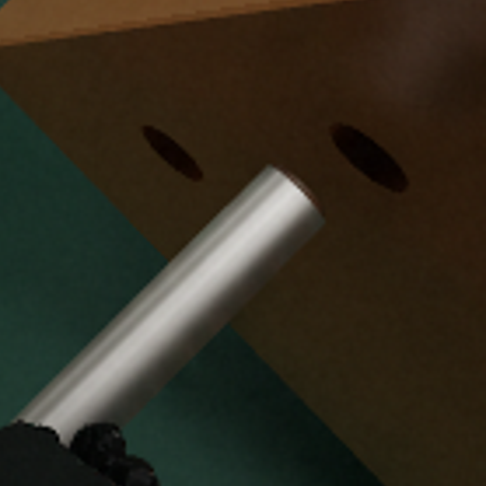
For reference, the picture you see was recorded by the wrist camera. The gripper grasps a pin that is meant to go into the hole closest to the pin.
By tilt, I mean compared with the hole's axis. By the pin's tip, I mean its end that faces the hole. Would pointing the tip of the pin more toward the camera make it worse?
Yes
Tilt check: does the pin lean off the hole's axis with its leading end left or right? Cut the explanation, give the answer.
Right
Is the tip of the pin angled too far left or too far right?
Too far right
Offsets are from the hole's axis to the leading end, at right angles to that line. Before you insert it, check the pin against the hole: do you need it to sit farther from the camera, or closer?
Farther
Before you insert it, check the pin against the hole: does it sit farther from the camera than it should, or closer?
Closer
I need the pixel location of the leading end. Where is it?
(302, 188)
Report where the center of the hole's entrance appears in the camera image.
(368, 158)
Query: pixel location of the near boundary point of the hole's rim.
(379, 145)
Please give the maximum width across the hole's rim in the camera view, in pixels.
100 px
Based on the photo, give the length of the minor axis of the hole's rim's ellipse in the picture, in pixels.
32 px
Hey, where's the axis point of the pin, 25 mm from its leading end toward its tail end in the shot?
(65, 426)
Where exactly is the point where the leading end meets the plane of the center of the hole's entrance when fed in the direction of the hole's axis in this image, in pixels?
(356, 124)
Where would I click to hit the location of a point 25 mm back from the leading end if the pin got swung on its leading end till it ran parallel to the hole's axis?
(86, 442)
